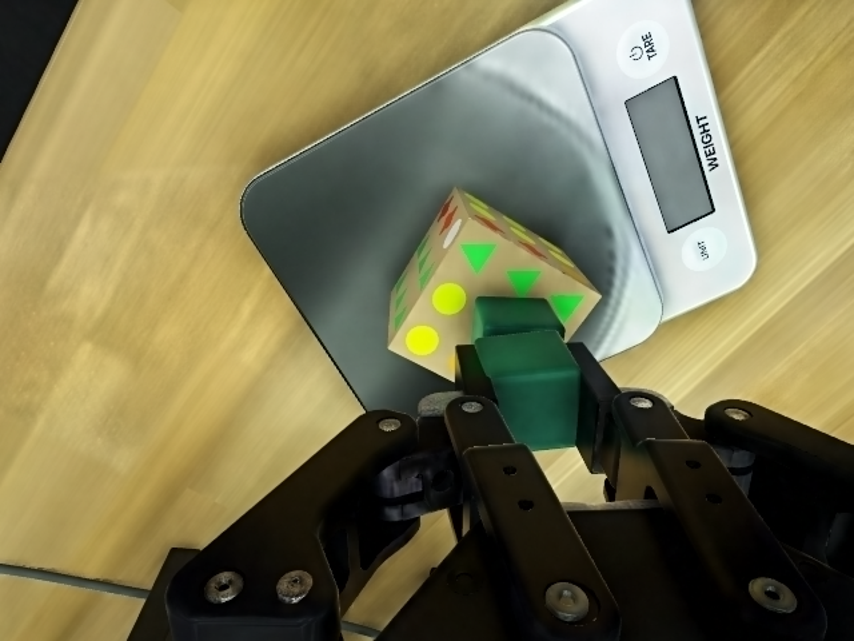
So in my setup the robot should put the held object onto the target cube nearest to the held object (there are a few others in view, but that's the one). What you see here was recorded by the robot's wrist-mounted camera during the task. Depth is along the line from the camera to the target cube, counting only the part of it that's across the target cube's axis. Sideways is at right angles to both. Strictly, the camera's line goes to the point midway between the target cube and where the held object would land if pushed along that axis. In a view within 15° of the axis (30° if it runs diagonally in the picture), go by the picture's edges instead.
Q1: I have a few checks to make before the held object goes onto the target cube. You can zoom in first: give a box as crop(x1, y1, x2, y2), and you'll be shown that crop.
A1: crop(400, 260, 570, 430)
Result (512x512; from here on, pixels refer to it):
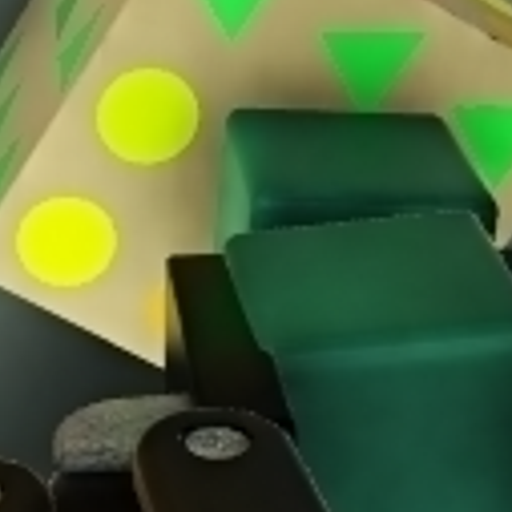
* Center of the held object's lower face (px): (352, 327)
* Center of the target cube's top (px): (365, 311)
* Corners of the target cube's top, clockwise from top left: (256, 196), (503, 205), (467, 418), (233, 412)
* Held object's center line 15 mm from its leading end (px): (381, 404)
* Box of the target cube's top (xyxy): [233, 196, 503, 418]
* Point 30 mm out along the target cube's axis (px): (430, 475)
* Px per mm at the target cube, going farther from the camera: 8.3
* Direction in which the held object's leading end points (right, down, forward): [-0.03, -0.40, 0.91]
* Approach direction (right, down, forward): [-0.04, -0.41, 0.91]
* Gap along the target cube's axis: 2.9 mm
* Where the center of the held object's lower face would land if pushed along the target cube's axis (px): (346, 314)
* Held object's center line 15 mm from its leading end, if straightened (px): (381, 405)

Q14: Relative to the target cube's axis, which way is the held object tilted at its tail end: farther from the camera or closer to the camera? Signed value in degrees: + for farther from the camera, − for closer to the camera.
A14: 0

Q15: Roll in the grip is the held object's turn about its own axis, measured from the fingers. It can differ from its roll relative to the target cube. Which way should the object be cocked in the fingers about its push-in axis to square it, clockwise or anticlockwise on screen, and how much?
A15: clockwise, 5°

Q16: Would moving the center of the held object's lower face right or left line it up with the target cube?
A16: Right

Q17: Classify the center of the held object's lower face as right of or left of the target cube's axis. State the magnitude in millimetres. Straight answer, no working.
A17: 1.9 mm left

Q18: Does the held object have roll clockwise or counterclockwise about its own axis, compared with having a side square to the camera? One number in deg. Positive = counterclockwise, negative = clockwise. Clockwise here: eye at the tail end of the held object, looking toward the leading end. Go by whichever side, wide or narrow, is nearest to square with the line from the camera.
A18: -16

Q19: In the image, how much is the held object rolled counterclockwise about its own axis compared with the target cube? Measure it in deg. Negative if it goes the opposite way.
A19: 9
